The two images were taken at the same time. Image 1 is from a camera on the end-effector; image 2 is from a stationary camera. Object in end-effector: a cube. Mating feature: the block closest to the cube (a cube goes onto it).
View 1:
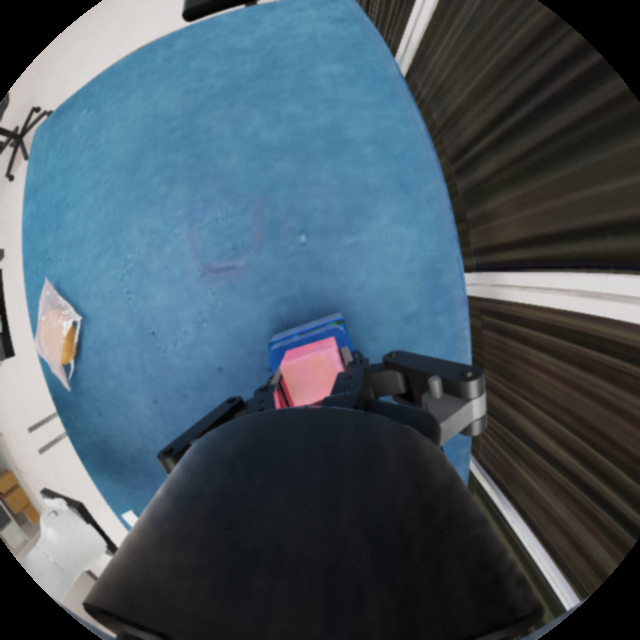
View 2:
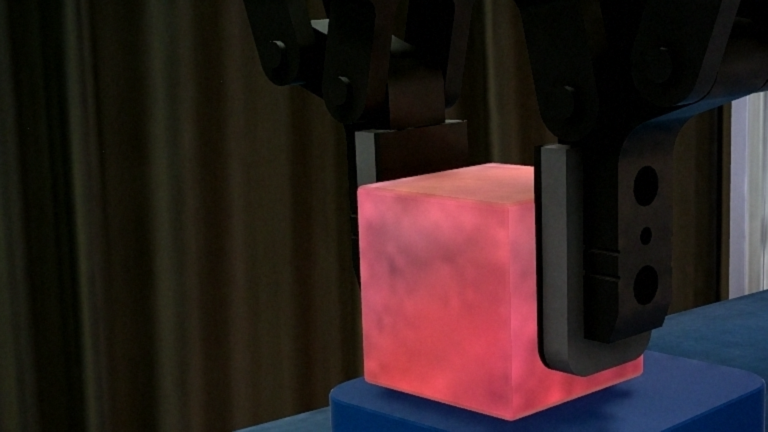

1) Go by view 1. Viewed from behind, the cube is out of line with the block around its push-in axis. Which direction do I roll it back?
Counterclockwise

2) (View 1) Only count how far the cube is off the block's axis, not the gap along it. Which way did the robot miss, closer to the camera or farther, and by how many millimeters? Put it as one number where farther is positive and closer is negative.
-9 mm
